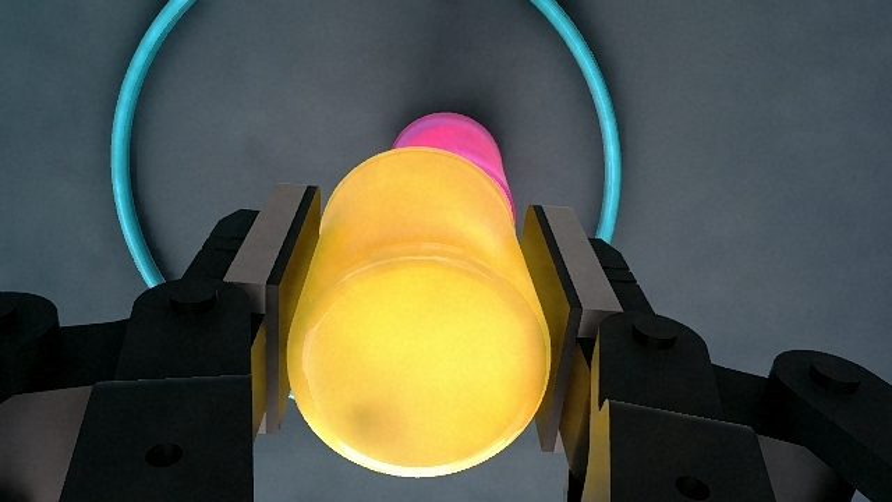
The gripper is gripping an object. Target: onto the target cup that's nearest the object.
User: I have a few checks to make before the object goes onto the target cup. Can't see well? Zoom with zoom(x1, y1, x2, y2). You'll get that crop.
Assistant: zoom(230, 0, 640, 410)
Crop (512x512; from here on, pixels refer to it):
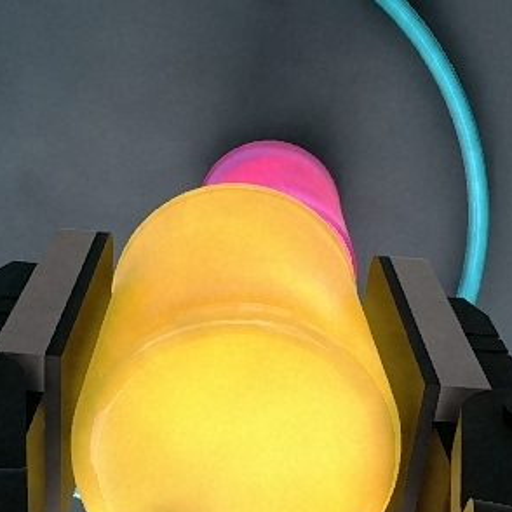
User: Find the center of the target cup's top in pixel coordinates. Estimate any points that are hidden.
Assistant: (278, 279)
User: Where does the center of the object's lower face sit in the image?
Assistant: (234, 303)
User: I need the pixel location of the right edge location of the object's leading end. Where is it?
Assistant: (355, 293)
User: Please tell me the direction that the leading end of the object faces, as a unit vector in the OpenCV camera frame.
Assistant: [-0.04, -0.33, 0.94]
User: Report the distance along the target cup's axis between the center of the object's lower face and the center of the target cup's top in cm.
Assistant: 2.34 cm
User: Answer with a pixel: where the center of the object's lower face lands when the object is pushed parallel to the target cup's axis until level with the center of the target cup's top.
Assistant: (234, 261)
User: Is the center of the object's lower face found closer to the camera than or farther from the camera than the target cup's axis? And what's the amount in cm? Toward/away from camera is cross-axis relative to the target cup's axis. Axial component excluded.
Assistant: 0.39 cm closer
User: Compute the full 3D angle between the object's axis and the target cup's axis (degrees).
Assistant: 0.5
